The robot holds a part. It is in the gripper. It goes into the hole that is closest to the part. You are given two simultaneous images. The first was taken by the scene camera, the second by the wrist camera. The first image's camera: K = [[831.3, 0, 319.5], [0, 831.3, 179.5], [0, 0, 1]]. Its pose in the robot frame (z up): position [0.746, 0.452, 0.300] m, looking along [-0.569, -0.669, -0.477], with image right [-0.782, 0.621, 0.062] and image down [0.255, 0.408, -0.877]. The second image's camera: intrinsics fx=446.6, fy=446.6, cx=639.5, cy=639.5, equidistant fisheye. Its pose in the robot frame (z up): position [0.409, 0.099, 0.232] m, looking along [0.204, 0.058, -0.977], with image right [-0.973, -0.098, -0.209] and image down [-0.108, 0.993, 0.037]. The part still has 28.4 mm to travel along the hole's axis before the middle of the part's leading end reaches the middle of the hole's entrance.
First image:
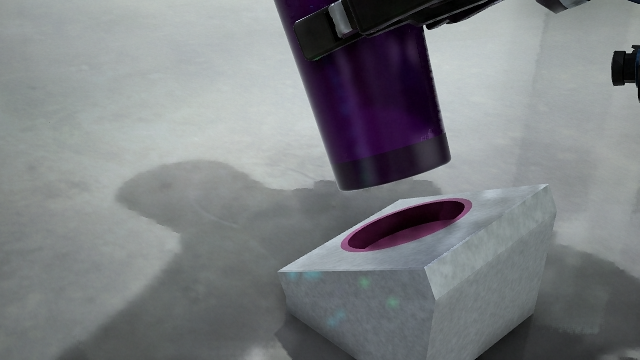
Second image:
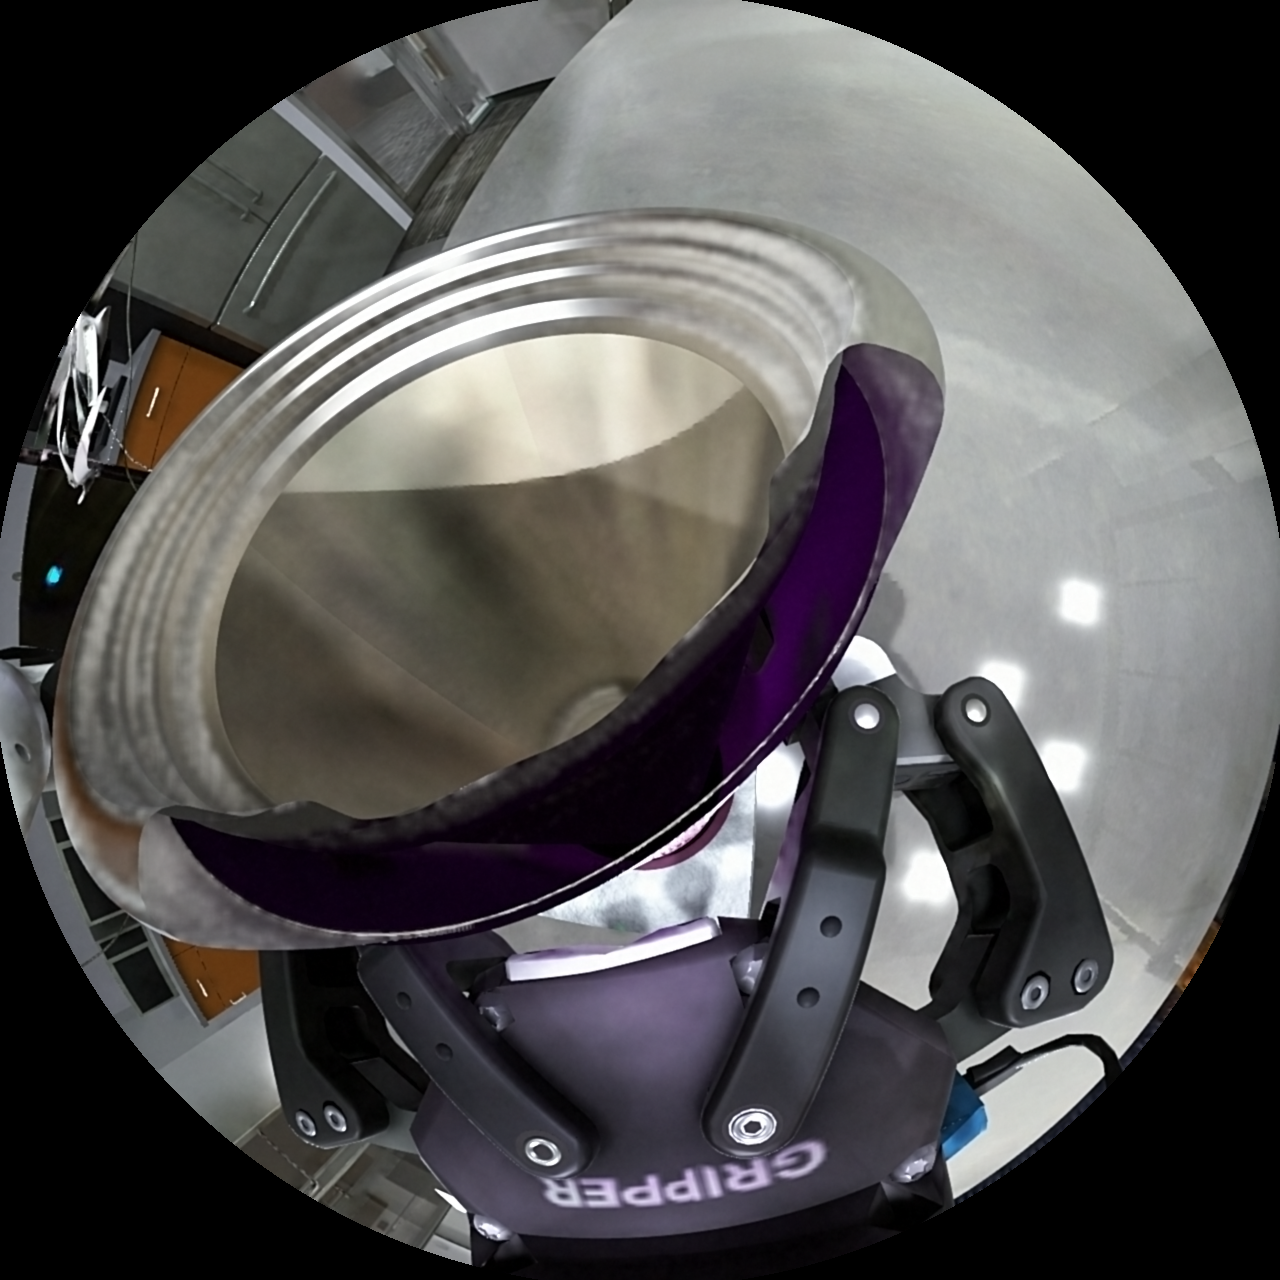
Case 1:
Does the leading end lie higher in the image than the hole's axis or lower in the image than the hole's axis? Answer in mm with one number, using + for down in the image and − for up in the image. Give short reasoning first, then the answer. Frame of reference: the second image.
Leading end at (632, 772), hole at (643, 780)
Gap along the axis ≈ 28.4 mm
Pushed straight in, it lands at (649, 783)
Its miss has a component of 4.3 px down in the image
Scale that way ≈ 2.23 px/mm
Offset = 4.3 / 2.23 = 1.9 mm
Answer: 1.9

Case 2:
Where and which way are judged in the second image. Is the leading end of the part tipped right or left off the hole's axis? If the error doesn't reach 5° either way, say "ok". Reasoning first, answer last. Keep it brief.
Leading end at (632, 772)
50 mm back along its center line: (605, 734)
If it were straight, that would be at (584, 738)
The difference has a component of 19.8 px right
At about 3.46 px/mm, that's 19.8 / 3.46 = 5.7 mm
Its rear end leans asin(5.7 / 50) = 7° that way, so its leading end points left
Answer: left

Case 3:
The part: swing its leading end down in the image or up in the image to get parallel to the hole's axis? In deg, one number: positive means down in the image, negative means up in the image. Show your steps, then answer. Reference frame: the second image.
Leading end at (632, 772)
50 mm back along its center line: (605, 734)
If it were straight, that would be at (584, 738)
The difference has a component of 3.1 px up in the image
At about 3.52 px/mm, that's 3.1 / 3.52 = 0.9 mm
Its rear end leans asin(0.9 / 50) = 1° that way, so its leading end points down in the image
Answer: -1

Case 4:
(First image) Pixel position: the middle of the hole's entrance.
(405, 223)

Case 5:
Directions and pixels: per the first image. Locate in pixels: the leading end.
(395, 176)

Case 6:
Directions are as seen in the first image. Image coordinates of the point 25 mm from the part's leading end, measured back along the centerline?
(383, 134)

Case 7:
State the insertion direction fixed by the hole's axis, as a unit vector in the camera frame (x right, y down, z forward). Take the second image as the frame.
[0.24, 0.45, 0.86]

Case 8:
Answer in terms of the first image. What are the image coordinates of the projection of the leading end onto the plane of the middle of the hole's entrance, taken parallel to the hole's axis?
(410, 221)
